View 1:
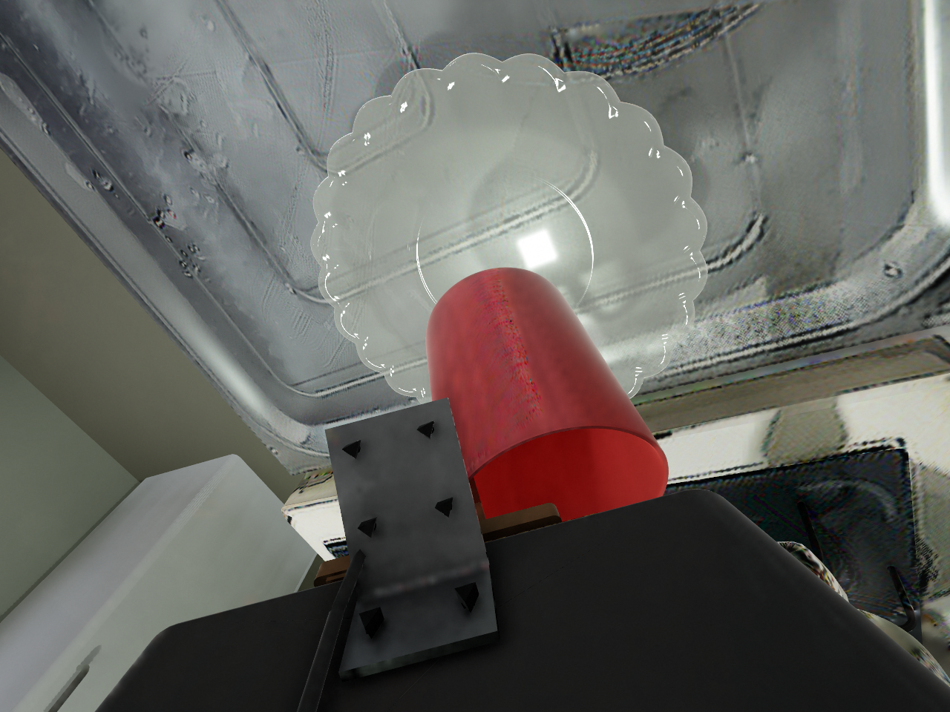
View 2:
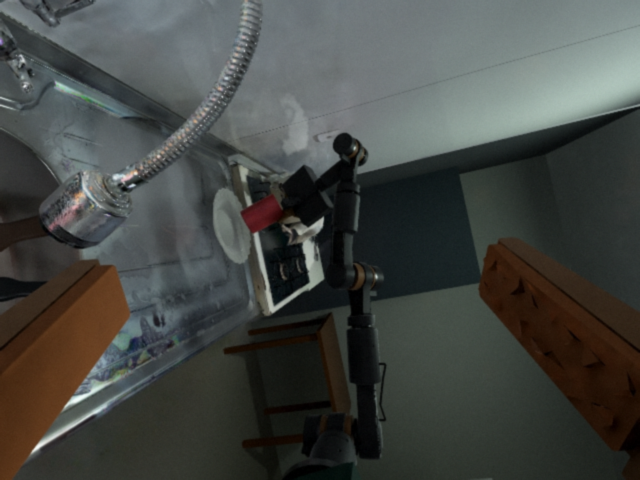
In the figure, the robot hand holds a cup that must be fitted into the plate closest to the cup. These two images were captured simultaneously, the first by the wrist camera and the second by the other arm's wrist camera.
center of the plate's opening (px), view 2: (233, 225)
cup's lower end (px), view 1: (497, 330)
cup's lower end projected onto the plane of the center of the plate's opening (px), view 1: (507, 299)
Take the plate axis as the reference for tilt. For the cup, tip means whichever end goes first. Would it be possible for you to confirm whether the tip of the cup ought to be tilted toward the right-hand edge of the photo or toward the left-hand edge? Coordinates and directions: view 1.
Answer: It ought to be tilted toward the right-hand edge.
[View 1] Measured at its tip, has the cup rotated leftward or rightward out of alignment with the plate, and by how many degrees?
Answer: Leftward, 22°
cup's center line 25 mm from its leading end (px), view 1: (508, 360)
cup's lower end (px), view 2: (246, 222)
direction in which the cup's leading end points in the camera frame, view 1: [-0.17, -0.60, 0.78]
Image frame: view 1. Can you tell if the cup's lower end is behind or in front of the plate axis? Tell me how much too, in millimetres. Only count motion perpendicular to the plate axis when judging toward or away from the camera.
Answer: 7.0 mm behind
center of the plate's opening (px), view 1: (494, 283)
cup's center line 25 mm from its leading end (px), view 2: (254, 218)
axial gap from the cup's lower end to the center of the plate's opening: 34.3 mm
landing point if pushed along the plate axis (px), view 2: (235, 225)
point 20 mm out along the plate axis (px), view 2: (240, 224)
